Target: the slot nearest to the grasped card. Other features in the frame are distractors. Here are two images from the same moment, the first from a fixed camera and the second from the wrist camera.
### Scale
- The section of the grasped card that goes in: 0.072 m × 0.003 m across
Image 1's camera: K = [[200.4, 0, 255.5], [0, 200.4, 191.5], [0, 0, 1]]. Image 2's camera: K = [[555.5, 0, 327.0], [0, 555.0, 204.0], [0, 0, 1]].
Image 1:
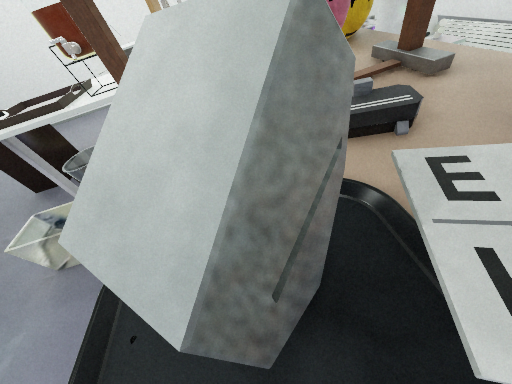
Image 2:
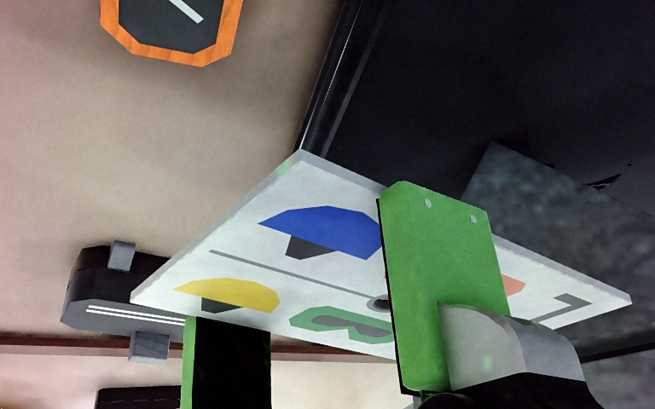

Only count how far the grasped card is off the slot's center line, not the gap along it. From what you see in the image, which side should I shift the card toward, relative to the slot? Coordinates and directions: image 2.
The right
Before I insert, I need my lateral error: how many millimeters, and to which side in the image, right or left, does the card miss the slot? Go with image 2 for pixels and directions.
0.8 mm, left
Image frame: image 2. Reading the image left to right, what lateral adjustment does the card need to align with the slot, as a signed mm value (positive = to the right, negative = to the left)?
+0.8 mm
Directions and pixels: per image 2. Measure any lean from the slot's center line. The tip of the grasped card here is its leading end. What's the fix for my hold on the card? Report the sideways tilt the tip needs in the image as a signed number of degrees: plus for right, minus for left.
-17.6°
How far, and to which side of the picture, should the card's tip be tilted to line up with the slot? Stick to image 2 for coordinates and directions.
17.6° to the left
